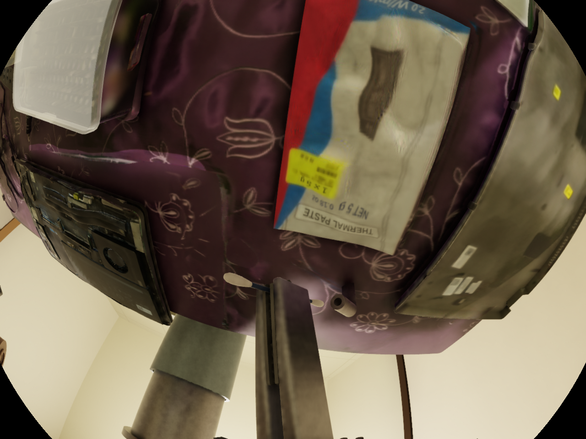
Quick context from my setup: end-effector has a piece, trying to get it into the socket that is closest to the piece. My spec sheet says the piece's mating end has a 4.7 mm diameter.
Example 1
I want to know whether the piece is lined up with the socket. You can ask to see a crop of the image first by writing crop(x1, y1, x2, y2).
crop(280, 270, 380, 370)
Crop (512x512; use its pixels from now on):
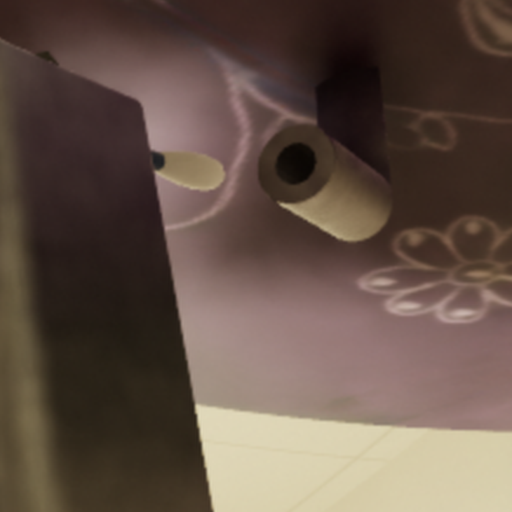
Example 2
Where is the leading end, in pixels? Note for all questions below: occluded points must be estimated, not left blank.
x=218, y=176
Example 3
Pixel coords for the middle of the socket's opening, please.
x=295, y=163
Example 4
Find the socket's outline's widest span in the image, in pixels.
44 px
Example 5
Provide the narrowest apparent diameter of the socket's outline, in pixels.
38 px
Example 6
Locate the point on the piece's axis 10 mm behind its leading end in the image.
x=178, y=166
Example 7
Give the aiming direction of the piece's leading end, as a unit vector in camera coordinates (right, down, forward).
[0.59, 0.42, 0.69]
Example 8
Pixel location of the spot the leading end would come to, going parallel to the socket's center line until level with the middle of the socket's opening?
x=270, y=206
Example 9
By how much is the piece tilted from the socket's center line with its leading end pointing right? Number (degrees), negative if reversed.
3.5
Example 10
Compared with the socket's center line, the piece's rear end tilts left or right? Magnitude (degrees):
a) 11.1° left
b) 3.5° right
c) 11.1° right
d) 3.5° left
d
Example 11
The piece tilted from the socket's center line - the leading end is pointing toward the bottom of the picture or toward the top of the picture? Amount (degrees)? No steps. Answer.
Up, 8.4°
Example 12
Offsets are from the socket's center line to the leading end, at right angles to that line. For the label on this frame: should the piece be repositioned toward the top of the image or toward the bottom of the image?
Top
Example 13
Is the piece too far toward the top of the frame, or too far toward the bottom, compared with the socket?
Too far toward the bottom
